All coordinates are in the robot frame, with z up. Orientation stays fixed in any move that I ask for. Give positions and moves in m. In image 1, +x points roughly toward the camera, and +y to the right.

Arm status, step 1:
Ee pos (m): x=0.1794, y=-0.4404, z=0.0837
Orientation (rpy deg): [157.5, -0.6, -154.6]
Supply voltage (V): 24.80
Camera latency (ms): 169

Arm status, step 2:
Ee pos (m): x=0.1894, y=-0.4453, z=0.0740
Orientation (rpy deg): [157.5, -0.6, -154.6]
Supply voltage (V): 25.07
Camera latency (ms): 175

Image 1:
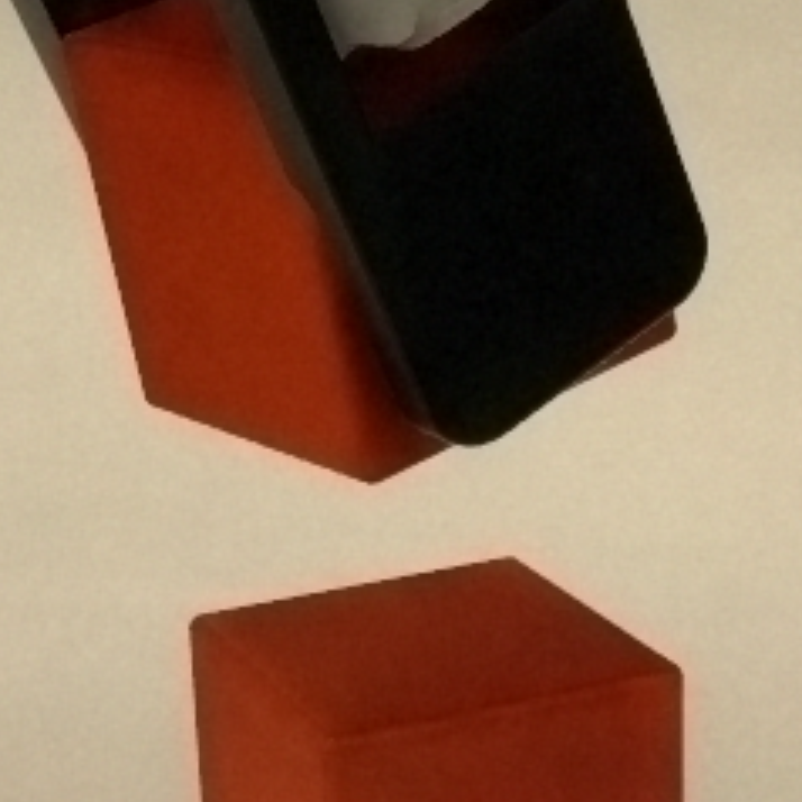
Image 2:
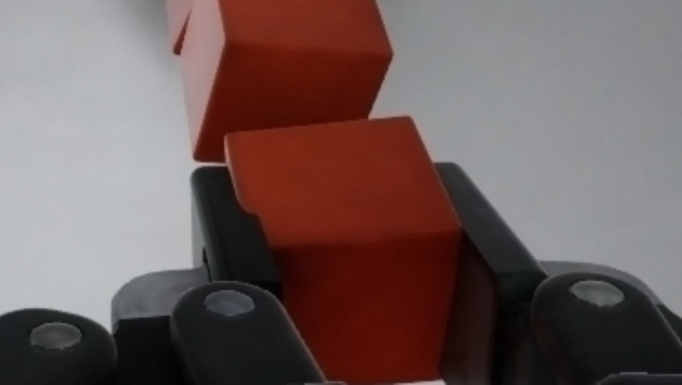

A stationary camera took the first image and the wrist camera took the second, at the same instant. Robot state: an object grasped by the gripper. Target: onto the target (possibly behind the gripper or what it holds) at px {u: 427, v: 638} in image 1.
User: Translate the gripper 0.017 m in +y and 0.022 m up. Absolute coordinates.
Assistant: x=0.1894, y=-0.4283, z=0.0960

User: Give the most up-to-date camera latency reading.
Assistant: 175 ms
